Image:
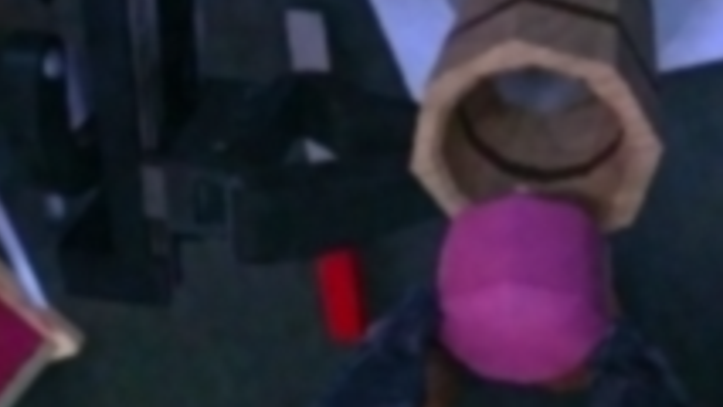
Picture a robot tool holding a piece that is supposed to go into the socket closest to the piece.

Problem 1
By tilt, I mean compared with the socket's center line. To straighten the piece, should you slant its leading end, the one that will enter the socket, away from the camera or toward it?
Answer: away
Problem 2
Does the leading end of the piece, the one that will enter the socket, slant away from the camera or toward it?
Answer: toward
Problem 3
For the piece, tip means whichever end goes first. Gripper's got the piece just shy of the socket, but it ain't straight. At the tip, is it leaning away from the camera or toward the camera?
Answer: Toward
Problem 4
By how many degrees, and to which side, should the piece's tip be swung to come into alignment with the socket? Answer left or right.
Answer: 5.2 degrees, right
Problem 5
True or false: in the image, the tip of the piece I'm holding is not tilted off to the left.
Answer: False
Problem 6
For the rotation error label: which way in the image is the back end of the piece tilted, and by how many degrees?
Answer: Right, 5.2°
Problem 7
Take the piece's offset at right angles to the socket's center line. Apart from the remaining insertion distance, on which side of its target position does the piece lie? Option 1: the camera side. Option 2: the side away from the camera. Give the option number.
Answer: 2
